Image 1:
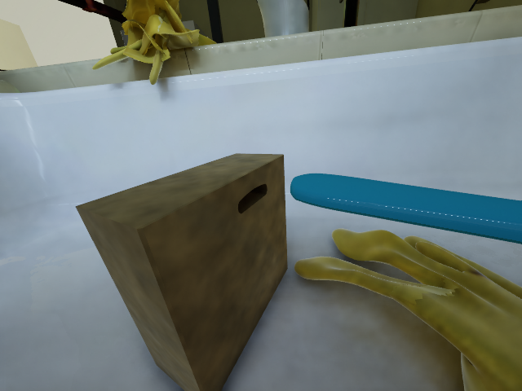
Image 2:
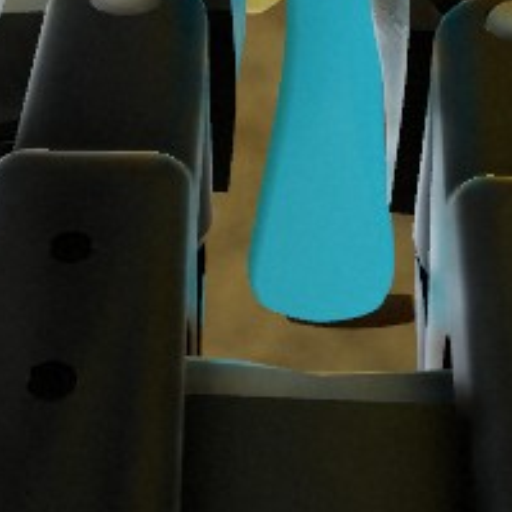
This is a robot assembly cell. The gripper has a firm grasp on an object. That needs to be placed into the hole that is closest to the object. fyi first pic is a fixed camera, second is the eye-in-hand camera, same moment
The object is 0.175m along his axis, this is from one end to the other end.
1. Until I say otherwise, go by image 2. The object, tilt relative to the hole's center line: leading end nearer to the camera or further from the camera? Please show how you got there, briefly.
If it were straight, the object would be seen about 24° from end-on
It's seen about 22° from end-on
Its tail end leans 24 - 22 = 2° nearer to the camera, so its leading end points further from the camera
=> Further
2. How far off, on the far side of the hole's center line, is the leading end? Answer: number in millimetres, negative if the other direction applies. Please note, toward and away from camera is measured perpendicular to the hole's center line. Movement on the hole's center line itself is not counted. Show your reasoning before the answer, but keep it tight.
Image 2: leading end at [317, 309], hole at [350, 311]
Image 1: leading end at [294, 182], hole at [254, 196]
Let g be the gap along the axis, d the offset away from image 2's camera, and s the offset to the right in image 2
s ≈ -5.5 mm
In image 2 it looks 1.6 mm out along the axis: 0.39 g + 0.92 d + 0.02 s = 1.6
In image 1 it looks 15.0 mm out along the axis: 0.86 g + 0.34 d - 0.37 s = 15.0
Solving: g = 17.2 mm, d = -5.4 mm
=> -5.4
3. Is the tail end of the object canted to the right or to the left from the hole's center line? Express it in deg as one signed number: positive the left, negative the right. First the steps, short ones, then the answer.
Leading end at [317, 309]
50 mm back along its center line: [324, 171]
If it were straight, that would be at [274, 171]
The difference has a component of 48.4 px to the right
At about 7.03 px/mm, that's 48.4 / 7.03 = 6.9 mm
Its tail end leans asin(6.9 / 50) = 8° that way, so its leading end points to the left
=> -8
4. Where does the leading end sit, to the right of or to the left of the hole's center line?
Left
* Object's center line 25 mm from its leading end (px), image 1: [364, 192]
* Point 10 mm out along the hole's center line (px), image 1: [274, 199]
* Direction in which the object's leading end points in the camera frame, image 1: [-0.79, -0.17, 0.58]
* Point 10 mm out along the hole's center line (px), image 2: [344, 288]
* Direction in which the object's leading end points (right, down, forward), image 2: [0.04, 0.59, 0.81]
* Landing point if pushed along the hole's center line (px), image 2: [328, 347]
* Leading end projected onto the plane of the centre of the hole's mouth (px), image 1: [257, 178]
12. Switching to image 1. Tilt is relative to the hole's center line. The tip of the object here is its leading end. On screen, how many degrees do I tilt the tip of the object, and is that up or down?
3°, down
